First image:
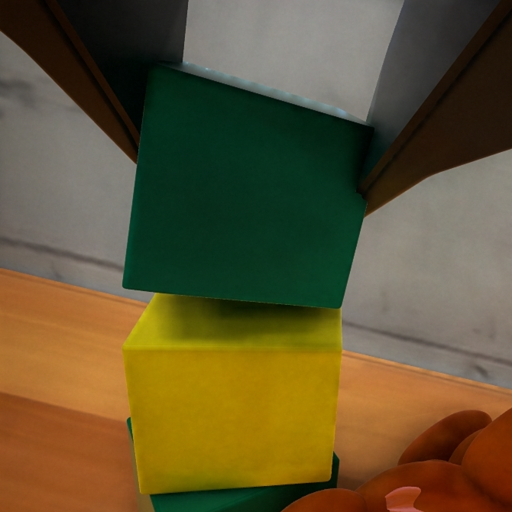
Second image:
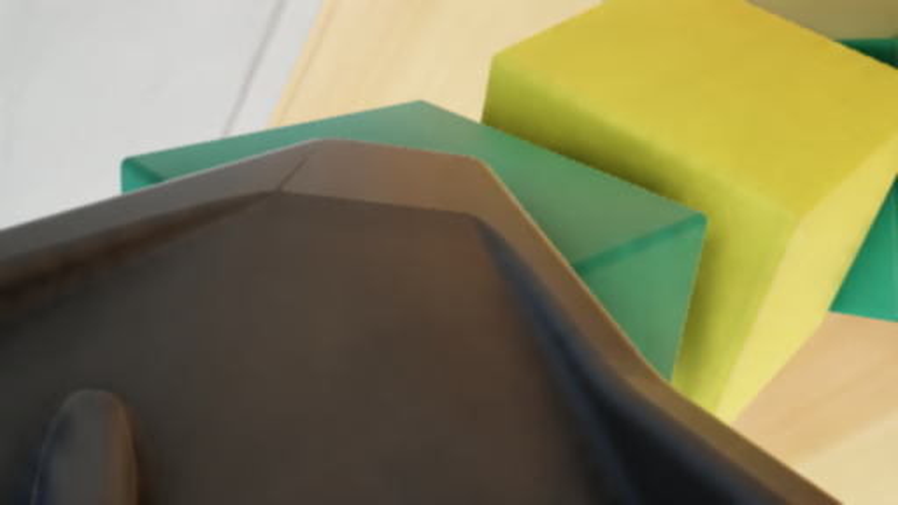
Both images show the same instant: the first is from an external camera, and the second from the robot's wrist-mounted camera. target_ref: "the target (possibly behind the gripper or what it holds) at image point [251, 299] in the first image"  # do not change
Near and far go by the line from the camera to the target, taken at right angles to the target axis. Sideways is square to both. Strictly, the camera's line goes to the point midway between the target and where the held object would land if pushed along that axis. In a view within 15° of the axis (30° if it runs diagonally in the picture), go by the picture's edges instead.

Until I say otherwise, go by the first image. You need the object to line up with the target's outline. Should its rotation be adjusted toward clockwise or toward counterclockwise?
It should be adjusted toward clockwise.

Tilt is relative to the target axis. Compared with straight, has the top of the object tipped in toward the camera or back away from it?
It has tipped 5.1 degrees back away from the camera.

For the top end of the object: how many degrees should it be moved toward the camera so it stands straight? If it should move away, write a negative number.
+5.1°

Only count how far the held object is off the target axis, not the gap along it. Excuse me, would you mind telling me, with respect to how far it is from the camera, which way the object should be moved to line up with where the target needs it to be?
Nearer the camera

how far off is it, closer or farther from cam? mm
farther, 2 mm

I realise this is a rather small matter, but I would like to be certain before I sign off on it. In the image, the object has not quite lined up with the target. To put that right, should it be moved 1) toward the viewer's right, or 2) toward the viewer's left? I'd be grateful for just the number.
1

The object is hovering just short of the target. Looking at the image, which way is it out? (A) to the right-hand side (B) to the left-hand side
B

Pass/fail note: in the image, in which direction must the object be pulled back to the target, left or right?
Right

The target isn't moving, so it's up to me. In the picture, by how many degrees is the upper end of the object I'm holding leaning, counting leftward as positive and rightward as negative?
-9.4°
